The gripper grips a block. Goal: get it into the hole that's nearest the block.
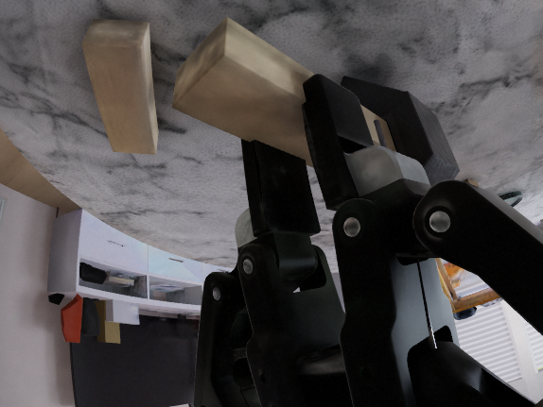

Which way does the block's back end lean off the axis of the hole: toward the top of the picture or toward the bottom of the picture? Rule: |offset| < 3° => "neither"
neither
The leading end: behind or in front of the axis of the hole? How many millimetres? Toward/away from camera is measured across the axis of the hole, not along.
In front, 3.0 mm
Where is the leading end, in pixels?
(366, 151)
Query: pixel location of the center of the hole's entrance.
(365, 151)
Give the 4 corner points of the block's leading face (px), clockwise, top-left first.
(339, 149), (386, 121), (397, 152), (346, 180)
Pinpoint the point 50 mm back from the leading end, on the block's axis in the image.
(268, 100)
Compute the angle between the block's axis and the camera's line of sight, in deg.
40°
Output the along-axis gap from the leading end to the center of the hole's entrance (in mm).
3.5 mm
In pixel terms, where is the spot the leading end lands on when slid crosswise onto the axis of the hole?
(360, 149)
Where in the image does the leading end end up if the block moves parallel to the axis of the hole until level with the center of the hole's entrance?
(371, 153)
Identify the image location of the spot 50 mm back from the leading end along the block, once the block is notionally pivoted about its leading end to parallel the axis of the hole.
(269, 103)
